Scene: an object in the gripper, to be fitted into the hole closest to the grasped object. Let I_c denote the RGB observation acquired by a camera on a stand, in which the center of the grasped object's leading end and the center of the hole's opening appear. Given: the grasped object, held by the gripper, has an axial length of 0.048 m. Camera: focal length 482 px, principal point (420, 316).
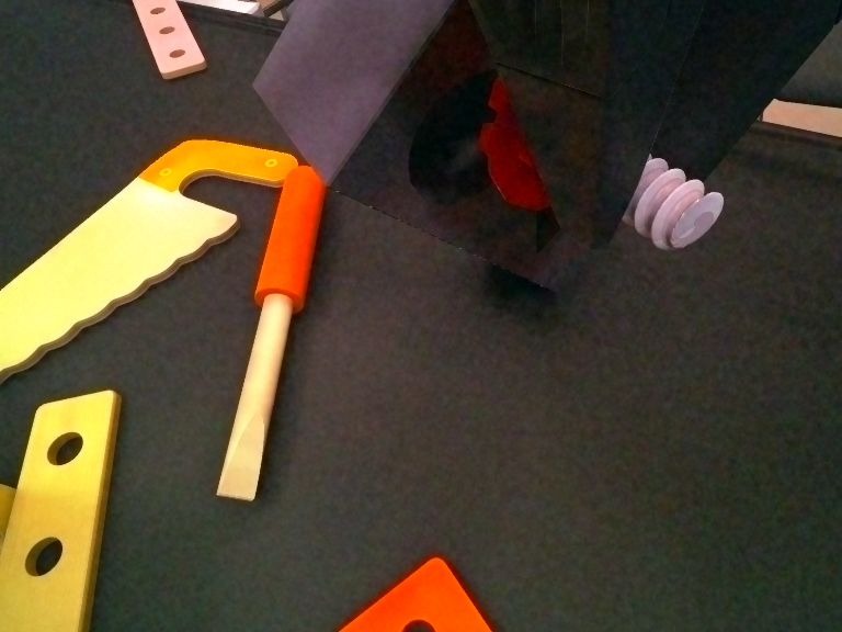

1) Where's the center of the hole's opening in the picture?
(471, 144)

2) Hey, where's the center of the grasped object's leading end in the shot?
(529, 116)

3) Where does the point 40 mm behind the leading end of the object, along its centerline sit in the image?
(657, 200)

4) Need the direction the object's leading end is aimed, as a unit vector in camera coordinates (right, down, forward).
[-0.39, -0.64, 0.67]

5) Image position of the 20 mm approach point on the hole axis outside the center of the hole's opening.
(522, 191)

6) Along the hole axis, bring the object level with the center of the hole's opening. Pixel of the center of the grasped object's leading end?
(510, 101)

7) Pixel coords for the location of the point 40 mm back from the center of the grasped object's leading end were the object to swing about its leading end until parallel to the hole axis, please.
(664, 223)

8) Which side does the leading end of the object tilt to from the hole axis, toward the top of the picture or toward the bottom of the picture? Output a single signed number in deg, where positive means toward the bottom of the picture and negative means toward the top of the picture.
+2

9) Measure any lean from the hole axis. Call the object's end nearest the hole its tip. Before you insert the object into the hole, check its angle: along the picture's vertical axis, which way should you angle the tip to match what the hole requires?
Up

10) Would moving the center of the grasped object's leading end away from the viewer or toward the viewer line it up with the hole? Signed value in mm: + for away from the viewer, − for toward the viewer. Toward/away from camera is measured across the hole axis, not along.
-1.8

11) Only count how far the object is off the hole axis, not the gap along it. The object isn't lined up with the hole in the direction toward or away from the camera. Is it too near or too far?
Too far

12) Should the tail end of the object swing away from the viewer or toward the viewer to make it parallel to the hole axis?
Away

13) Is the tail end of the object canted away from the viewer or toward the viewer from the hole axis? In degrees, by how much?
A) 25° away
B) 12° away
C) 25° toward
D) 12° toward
D

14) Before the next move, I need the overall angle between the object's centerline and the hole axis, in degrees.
12°
